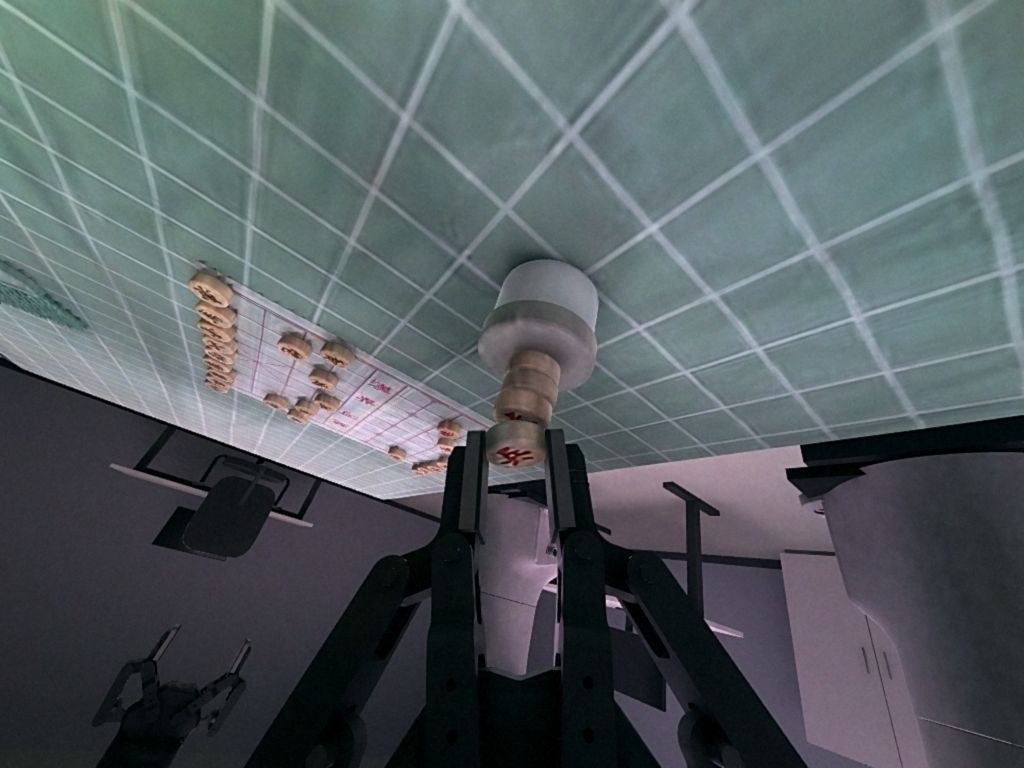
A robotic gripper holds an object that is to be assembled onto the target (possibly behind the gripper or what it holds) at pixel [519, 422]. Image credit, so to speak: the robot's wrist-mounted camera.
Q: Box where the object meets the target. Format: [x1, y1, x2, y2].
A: [460, 380, 580, 500]
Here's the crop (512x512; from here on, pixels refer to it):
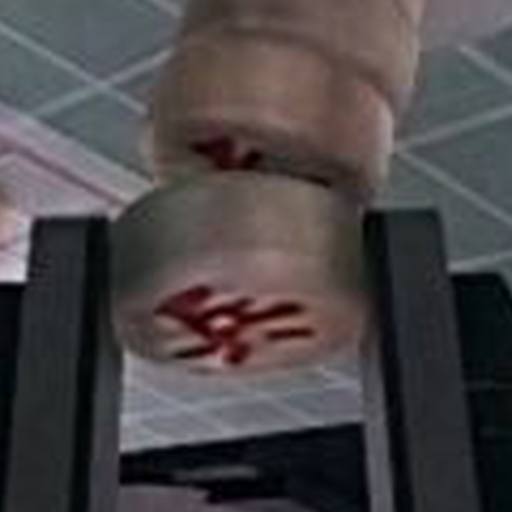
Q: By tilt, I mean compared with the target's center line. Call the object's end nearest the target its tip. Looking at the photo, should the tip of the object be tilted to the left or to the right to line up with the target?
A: To the right.
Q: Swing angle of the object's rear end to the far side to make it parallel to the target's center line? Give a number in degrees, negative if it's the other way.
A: 7
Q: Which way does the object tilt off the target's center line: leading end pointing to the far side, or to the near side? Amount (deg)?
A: Far side, 7°
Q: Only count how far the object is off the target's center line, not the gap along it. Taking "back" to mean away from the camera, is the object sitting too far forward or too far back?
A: too far forward
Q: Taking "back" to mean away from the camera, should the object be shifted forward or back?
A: back
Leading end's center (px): (237, 232)
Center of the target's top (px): (254, 181)
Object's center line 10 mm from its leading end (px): (239, 328)
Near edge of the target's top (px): (268, 126)
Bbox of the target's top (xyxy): [136, 118, 376, 237]
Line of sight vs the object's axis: 61°
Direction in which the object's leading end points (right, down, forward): [-0.01, -0.80, 0.60]
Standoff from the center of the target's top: 6.8 mm
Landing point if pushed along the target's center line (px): (252, 170)
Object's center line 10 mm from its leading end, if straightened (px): (212, 329)
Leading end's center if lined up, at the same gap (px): (239, 243)
